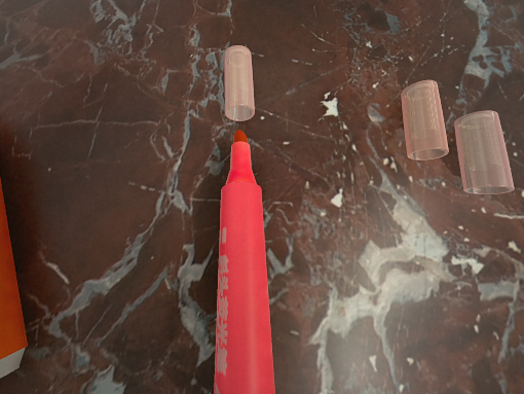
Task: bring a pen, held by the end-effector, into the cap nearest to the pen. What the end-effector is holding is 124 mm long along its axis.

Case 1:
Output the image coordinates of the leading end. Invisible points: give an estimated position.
[240, 133]

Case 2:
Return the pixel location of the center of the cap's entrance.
[239, 113]

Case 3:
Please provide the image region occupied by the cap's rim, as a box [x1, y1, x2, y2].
[228, 106, 251, 119]

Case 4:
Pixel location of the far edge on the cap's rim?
[240, 119]

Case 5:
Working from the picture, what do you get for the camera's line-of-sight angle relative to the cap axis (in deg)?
57°

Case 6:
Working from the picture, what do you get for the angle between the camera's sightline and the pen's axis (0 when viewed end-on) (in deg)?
52°

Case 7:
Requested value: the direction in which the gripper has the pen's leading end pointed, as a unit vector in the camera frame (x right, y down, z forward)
[-0.03, -0.88, 0.46]

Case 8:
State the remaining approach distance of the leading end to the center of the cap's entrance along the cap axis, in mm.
15.0 mm

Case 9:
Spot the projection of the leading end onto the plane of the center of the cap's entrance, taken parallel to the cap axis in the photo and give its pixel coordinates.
[239, 103]

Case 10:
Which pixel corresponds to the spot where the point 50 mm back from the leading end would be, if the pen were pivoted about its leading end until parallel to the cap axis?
[244, 259]

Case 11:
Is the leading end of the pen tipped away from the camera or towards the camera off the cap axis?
away

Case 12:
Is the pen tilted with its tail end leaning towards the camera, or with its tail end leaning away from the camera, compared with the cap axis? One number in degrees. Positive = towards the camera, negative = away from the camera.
+10

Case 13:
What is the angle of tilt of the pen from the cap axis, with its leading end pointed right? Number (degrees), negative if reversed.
+1

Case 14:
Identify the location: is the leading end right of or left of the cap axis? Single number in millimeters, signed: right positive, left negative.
-0.2

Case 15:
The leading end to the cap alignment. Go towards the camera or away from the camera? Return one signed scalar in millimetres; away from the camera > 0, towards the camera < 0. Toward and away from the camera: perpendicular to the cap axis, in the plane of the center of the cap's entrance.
+8.1

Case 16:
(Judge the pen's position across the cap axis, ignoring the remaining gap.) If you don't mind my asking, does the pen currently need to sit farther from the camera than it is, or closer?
farther
